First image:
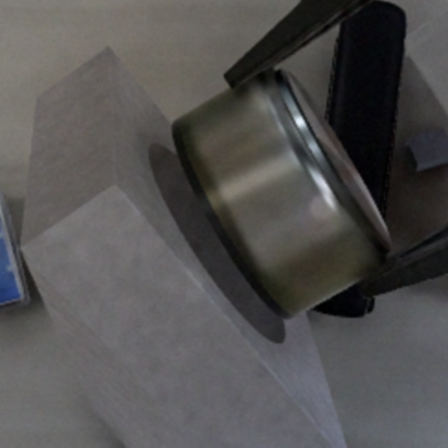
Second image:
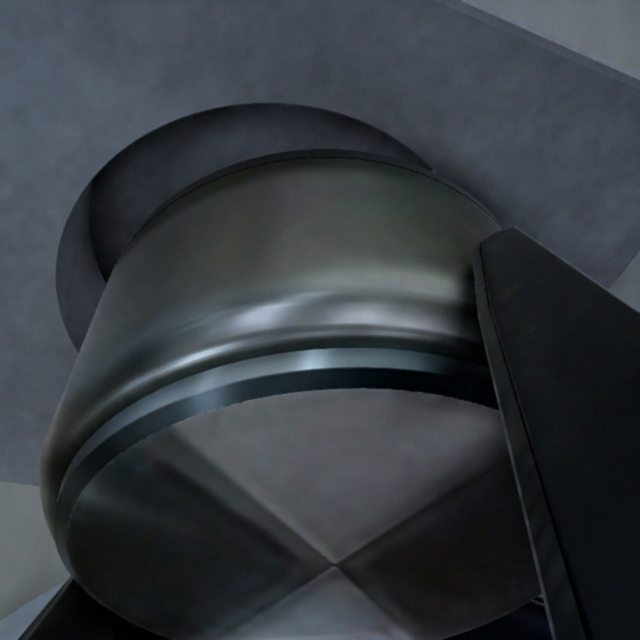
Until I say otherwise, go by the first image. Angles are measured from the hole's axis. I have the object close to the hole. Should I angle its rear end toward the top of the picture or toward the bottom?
Top

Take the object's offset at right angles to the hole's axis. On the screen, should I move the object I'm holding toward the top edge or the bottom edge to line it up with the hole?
bottom

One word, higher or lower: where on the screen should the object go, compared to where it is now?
lower

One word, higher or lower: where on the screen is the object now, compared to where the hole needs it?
higher

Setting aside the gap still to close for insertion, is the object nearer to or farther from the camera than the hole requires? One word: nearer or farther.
farther

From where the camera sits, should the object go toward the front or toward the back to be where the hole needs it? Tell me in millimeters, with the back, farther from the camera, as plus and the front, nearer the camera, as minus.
-7.4 mm

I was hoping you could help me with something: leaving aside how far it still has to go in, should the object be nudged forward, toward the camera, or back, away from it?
forward
